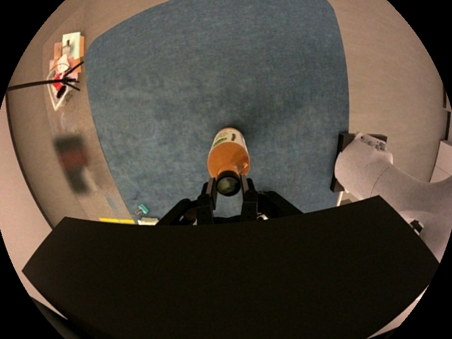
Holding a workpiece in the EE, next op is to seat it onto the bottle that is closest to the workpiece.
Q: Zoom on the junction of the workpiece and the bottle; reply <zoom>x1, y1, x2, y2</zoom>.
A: <zoom>170, 130, 270, 230</zoom>
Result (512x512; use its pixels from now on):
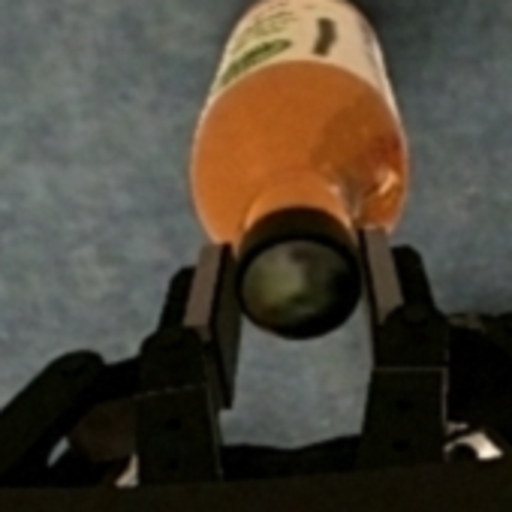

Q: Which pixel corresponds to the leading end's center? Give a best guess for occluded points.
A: [298, 259]

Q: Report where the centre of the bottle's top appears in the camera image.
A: [296, 249]

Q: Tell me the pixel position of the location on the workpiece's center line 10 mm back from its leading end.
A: [297, 280]

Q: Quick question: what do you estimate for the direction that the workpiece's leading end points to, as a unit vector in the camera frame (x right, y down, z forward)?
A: [0.03, -0.43, 0.90]

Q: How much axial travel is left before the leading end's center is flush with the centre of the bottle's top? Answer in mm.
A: 1.9 mm

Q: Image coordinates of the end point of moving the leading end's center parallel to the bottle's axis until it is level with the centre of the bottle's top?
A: [298, 255]

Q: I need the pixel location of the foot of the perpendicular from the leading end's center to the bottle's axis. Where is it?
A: [296, 253]

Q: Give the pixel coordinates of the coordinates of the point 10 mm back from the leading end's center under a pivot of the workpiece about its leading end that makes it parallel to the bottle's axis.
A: [297, 279]

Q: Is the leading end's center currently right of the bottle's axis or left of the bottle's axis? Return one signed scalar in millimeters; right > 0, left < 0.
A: +0.4

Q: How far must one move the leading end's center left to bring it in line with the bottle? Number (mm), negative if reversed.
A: +0.4

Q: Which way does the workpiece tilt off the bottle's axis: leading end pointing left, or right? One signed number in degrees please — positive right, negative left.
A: 0

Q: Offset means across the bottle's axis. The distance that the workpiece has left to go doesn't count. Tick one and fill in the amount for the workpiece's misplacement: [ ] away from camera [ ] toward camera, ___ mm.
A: Away from camera, 1.7 mm

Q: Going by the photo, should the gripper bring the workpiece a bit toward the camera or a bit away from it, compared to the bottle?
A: A bit toward the camera, 1.7 mm.

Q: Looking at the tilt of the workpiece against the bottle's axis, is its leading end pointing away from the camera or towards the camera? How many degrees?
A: Towards, 1°
